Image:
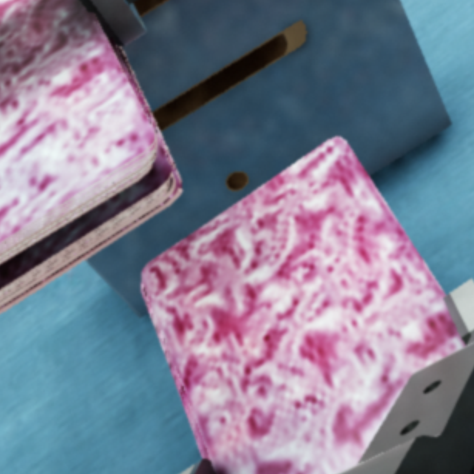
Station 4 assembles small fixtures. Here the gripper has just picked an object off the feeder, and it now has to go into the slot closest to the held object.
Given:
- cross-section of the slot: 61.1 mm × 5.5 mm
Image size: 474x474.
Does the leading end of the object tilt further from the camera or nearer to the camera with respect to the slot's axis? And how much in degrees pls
nearer, 10°

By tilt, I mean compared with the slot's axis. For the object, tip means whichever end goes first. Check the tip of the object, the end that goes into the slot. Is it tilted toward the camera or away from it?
Toward the camera

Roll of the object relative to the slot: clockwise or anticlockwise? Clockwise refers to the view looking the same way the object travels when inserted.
anticlockwise

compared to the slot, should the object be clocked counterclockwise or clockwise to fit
clockwise

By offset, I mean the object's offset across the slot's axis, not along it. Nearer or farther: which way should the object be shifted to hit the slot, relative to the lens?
Nearer

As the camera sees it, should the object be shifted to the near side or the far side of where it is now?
the near side
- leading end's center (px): x=237, y=206
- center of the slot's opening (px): x=184, y=104
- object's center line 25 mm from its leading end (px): x=275, y=284
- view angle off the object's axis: 48°
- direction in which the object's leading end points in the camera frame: [-0.40, -0.69, 0.60]
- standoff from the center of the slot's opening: 34.2 mm
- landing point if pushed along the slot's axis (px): x=200, y=133
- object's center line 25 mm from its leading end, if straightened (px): x=271, y=272
